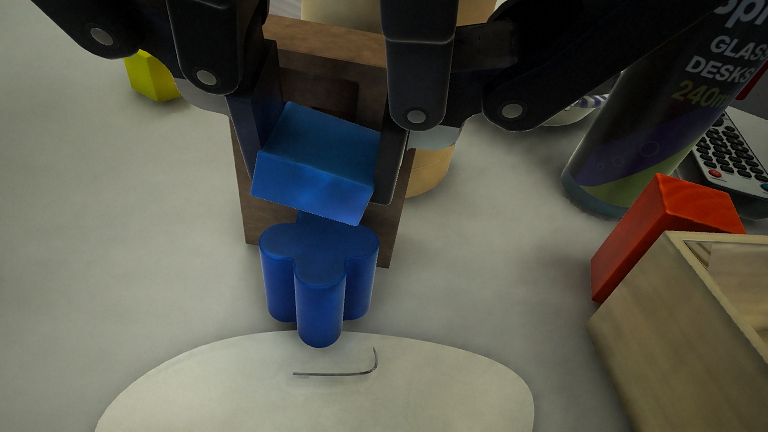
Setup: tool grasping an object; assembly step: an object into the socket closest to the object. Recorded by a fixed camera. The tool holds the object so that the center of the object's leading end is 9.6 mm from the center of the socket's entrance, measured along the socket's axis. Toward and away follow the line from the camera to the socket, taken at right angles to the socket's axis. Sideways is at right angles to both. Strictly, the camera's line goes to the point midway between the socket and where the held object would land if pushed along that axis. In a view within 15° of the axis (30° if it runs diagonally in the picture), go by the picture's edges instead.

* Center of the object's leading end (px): [331, 136]
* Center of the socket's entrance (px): [303, 100]
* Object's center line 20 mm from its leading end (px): [319, 172]
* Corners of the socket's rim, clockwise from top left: [247, 60], [359, 81], [354, 136], [252, 117]
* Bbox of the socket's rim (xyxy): [247, 60, 359, 136]
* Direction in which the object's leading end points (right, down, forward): [0.09, -0.67, 0.73]
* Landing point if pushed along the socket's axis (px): [336, 122]
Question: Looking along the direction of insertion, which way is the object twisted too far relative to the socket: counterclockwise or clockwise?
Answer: clockwise
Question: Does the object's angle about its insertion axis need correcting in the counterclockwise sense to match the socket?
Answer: Yes.
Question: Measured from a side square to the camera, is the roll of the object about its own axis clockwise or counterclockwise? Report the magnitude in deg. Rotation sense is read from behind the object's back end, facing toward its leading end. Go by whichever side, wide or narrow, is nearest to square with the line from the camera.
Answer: 2° counterclockwise
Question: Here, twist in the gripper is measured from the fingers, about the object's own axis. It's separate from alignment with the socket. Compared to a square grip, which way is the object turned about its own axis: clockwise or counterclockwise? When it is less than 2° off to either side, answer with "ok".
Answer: Clockwise
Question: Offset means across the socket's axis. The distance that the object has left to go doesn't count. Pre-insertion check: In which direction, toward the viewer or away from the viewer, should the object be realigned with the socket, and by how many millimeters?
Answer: Toward the viewer, 1.7 mm
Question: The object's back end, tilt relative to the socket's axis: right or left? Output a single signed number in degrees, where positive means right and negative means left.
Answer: +1
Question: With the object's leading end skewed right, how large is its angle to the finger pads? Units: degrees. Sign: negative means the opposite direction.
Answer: 0
